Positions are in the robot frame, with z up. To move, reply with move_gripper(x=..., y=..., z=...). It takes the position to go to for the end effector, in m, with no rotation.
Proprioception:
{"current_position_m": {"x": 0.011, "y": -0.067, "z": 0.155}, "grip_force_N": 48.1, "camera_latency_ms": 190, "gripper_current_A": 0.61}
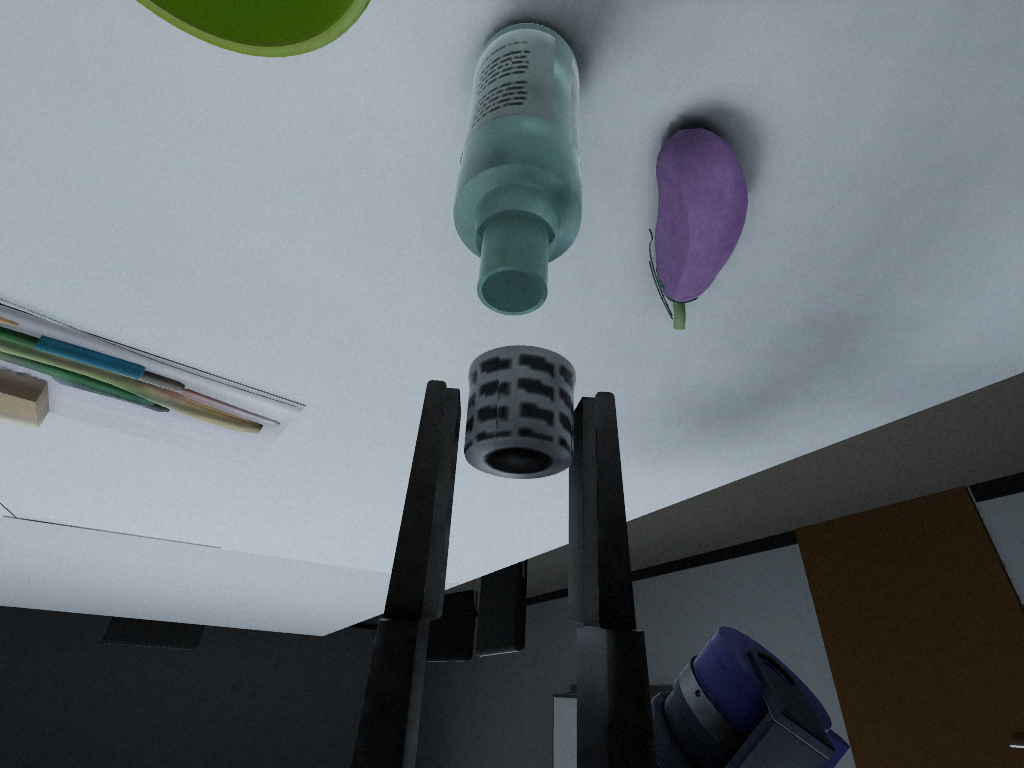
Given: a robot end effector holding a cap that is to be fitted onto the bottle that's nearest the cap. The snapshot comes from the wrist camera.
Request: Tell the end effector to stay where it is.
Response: move_gripper(x=0.011, y=-0.067, z=0.155)
